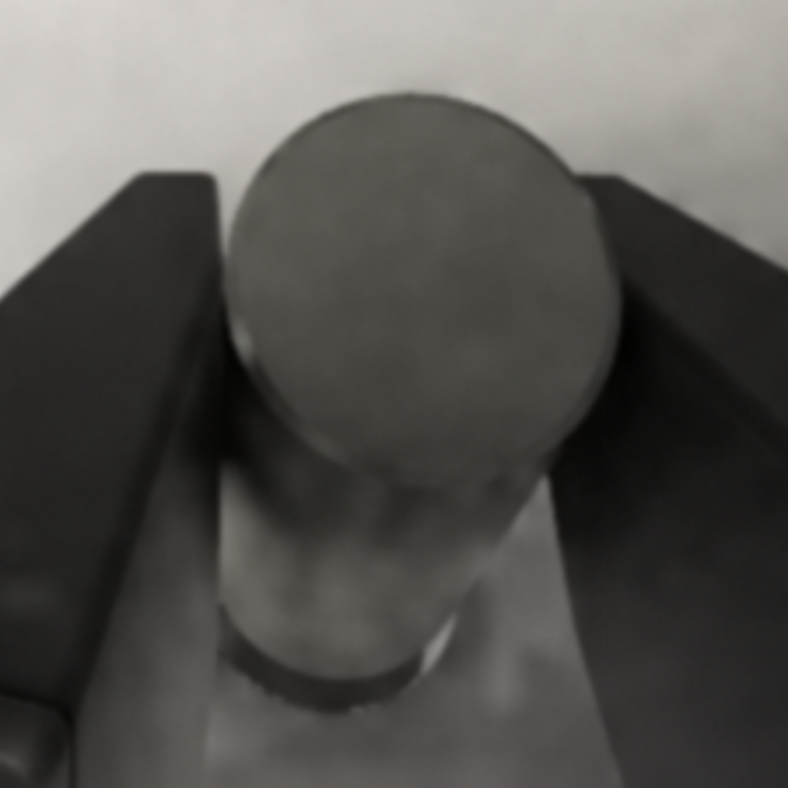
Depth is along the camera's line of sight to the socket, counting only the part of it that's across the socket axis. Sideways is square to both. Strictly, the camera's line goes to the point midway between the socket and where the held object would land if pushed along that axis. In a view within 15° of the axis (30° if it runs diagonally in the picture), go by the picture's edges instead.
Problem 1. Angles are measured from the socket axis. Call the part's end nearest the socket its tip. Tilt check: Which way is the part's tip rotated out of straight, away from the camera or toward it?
The tip is rotated 7.1° away from the camera.
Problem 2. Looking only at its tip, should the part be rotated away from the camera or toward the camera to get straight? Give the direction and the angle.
Toward the camera, 7.1°
